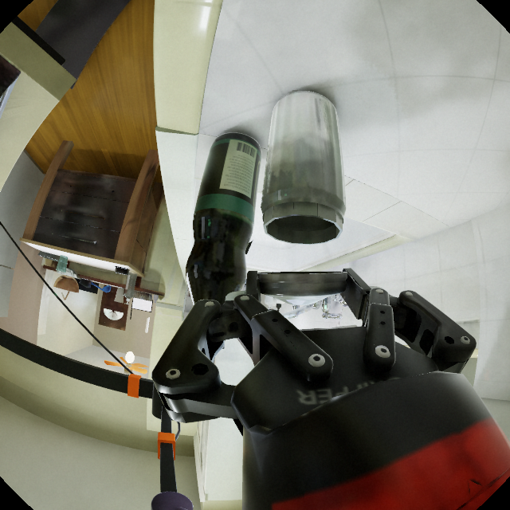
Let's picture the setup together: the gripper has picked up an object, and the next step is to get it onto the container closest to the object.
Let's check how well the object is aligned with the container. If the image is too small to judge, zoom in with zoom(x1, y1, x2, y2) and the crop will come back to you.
zoom(230, 180, 380, 330)
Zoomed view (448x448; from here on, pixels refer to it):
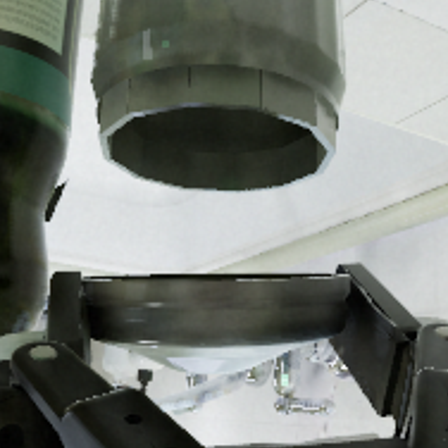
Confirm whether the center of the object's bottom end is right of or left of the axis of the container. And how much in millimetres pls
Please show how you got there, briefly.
Leading end at [210, 276], container at [215, 156]
Gap along the axis ≈ 31.3 mm
Pushed straight on, it lands at [218, 156]
Its miss has a component of 2.2 px right
Scale that way ≈ 3.88 px/mm
Offset = 2.2 / 3.88 = 0.6 mm
=> Right, 0.6 mm
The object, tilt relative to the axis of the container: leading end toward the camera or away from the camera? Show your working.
If it were straight, the object would be seen about 78° from end-on
It's seen about 91° from end-on
Its rear end leans 91 - 78 = 13° away from the camera, so its leading end points toward the camera
=> Toward
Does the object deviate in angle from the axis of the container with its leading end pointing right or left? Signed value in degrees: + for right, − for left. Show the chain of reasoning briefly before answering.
Leading end at [210, 276]
20 mm back along its center line: [210, 357]
If it were straight, that would be at [204, 357]
The difference has a component of 6.7 px right
At about 4.11 px/mm, that's 6.7 / 4.11 = 1.6 mm
Its rear end leans asin(1.6 / 20) = 5° that way, so its leading end points left
=> -5
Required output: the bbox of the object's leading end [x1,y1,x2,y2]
[72, 272, 349, 281]
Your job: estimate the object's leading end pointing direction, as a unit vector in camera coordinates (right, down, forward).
[-0.01, -1.00, 0.05]
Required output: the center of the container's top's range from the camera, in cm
18.0 cm
